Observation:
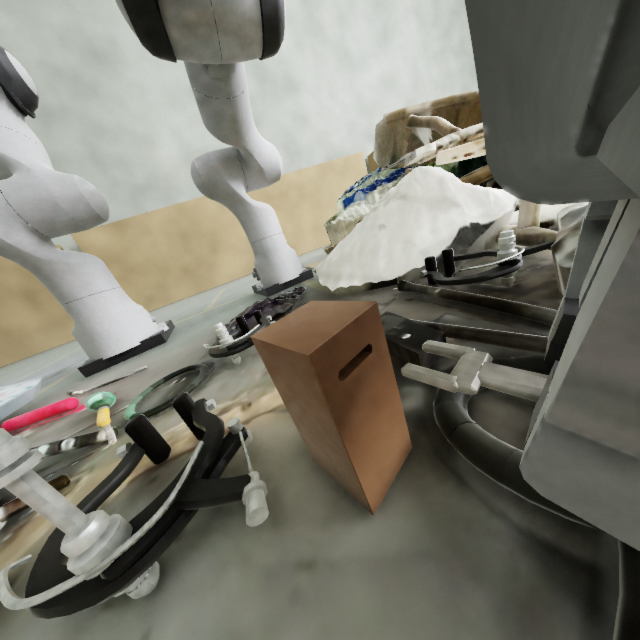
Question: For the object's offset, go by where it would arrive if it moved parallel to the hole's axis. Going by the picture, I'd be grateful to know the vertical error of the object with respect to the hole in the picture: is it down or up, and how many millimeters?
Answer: Up, 6.5 mm

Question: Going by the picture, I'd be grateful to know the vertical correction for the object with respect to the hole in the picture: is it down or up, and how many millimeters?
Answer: Down, 6.5 mm

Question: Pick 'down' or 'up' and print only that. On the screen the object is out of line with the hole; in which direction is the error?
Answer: up

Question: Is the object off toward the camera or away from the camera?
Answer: away from the camera

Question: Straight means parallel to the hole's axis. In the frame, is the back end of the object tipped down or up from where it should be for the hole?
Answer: down

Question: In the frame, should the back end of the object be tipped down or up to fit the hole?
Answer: up

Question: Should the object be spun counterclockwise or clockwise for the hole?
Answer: Counterclockwise

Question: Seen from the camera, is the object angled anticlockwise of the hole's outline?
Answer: No
